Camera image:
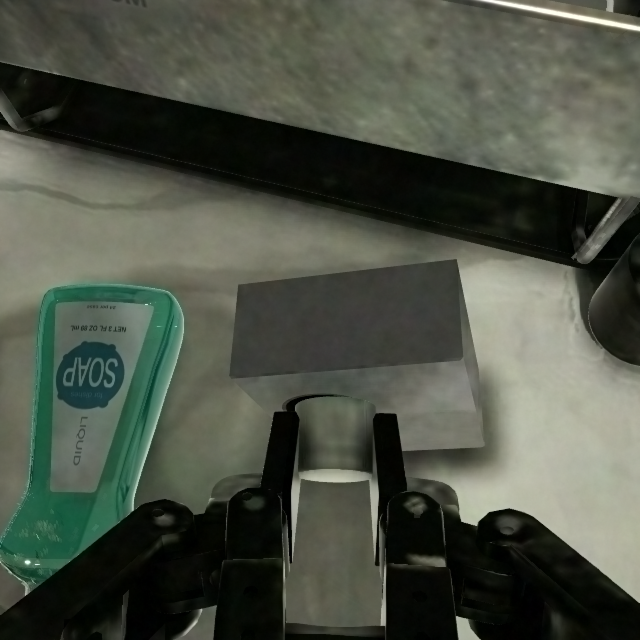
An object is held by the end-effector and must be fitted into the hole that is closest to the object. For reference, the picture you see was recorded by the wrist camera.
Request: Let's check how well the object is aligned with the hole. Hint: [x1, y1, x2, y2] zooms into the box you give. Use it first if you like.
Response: [210, 290, 440, 520]
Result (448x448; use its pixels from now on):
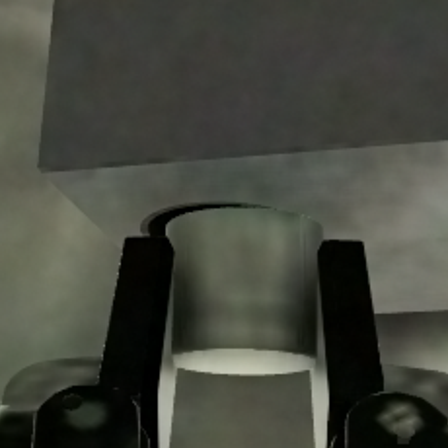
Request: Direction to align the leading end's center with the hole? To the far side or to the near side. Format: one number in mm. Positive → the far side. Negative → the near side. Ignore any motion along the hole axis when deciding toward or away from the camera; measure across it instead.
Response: +16.4
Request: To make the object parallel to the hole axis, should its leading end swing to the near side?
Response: No
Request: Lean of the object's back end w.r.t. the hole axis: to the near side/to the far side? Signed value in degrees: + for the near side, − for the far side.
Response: -4
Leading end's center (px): (244, 228)
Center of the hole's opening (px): (224, 231)
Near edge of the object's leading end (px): (246, 206)
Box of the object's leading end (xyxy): [165, 206, 323, 248]
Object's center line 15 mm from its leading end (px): (243, 333)
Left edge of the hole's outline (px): (147, 229)
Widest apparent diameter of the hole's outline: 155 px
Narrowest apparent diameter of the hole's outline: 52 px
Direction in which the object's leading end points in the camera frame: [0.02, -0.92, 0.38]
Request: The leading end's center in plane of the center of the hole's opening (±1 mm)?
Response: No
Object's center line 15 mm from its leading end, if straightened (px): (242, 331)
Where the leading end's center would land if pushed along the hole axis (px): (245, 194)
